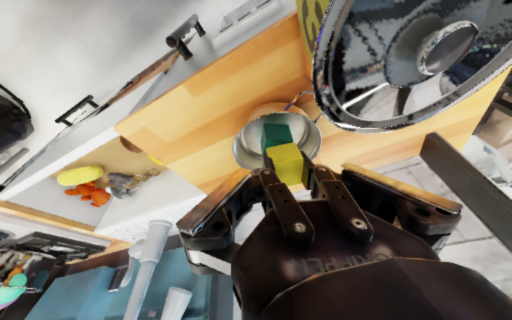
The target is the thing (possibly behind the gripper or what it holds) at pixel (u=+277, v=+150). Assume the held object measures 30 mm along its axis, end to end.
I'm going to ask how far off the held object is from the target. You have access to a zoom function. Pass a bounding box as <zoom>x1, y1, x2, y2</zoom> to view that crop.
<zoom>240, 110, 340, 210</zoom>
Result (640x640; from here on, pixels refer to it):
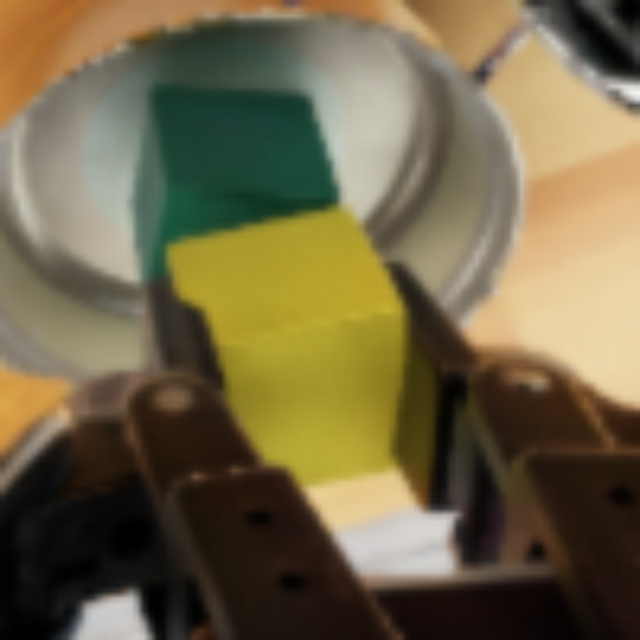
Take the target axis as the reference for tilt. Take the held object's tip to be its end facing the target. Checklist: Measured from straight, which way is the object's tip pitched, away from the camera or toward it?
The tip is pitched 13.2° away from the camera.
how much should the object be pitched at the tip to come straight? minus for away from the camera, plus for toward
+13.2°
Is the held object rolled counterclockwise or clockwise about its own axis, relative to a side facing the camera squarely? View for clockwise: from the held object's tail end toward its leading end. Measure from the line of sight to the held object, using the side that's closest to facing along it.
Clockwise
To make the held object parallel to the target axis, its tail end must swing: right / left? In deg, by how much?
Left, 3.8 deg
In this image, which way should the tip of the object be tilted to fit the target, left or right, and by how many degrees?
Right, 3.8 degrees
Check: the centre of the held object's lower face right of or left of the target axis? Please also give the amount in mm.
Right, 3 mm
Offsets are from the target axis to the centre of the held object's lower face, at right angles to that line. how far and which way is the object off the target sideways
3 mm right
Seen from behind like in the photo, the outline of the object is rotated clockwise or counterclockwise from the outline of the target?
counterclockwise
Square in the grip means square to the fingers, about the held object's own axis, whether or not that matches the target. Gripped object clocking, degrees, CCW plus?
+10.5°
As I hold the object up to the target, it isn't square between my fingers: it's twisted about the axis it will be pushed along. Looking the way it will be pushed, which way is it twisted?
Counterclockwise
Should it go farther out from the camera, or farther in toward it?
Farther out from the camera, 3 mm.
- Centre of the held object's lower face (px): (268, 299)
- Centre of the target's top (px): (238, 258)
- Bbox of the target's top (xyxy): [141, 189, 345, 319]
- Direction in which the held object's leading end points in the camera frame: [-0.07, -0.56, 0.83]
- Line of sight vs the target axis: 45.6 deg
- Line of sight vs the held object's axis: 35.0 deg
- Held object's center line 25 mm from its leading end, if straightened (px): (295, 422)
